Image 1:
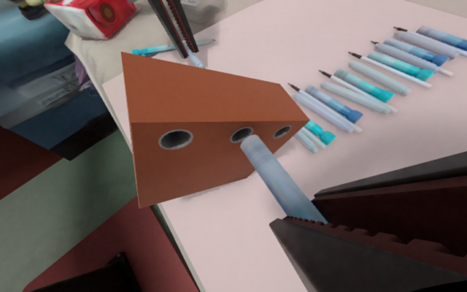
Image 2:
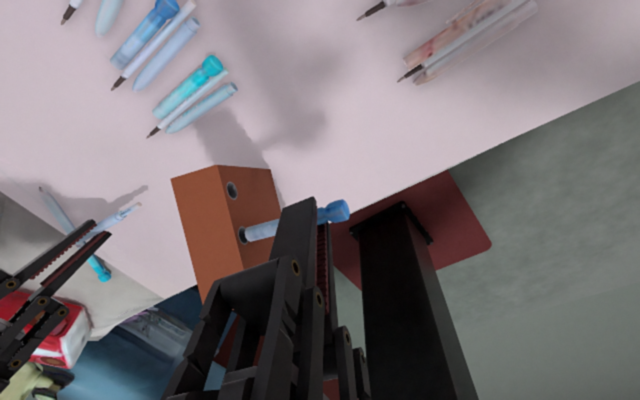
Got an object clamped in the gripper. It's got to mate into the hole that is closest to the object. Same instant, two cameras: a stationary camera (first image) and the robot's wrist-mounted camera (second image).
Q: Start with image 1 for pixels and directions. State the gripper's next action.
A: Swing the object's rear end 7° to the left and 4° away from the viewer, pivoting on its leading end. Move the object 0.17 cm to the left and 0.17 cm away from the viewer. Then guide it straight in.
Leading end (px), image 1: [249, 142]
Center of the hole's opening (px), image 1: [241, 135]
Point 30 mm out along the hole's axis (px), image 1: [269, 187]
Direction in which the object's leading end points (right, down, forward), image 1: [-0.48, -0.72, 0.50]
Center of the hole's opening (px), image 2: [243, 235]
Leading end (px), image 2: [249, 234]
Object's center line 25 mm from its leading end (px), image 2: [278, 226]
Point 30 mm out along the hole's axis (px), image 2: [280, 226]
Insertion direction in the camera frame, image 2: [-0.94, 0.23, 0.25]
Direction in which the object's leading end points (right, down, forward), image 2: [-0.89, 0.25, 0.37]
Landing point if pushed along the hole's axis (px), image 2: [241, 236]
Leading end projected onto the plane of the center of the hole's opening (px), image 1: [243, 132]
